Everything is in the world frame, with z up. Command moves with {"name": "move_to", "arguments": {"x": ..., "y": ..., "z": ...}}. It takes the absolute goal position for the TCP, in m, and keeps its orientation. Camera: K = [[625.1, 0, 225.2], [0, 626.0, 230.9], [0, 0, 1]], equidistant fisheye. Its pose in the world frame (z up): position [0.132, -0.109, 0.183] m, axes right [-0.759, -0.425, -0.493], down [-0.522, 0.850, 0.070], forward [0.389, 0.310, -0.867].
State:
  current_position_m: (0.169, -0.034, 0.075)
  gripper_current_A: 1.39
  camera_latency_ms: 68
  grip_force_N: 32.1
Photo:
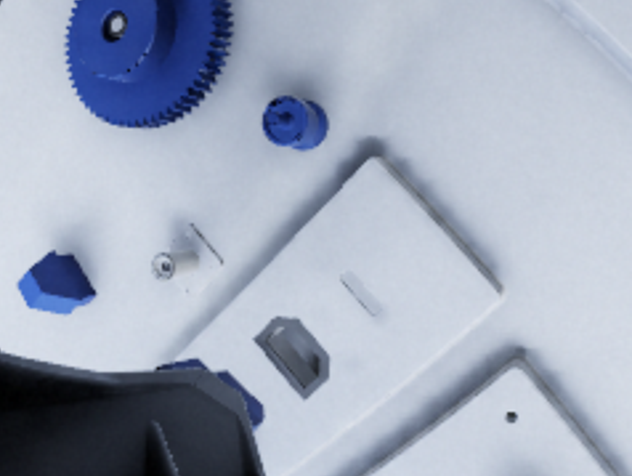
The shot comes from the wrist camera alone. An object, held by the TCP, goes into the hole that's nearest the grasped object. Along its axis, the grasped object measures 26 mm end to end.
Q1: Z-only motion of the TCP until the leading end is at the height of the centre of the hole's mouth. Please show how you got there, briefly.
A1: Now at (0.169, -0.034, 0.075)
Move by (0.000, 0.000, -0.036)
x: 0.169 + 0.000 = 0.169
y: -0.034 + 0.000 = -0.034
z: 0.075 - 0.036 = 0.039
So: {"name": "move_to", "arguments": {"x": 0.169, "y": -0.034, "z": 0.039}}
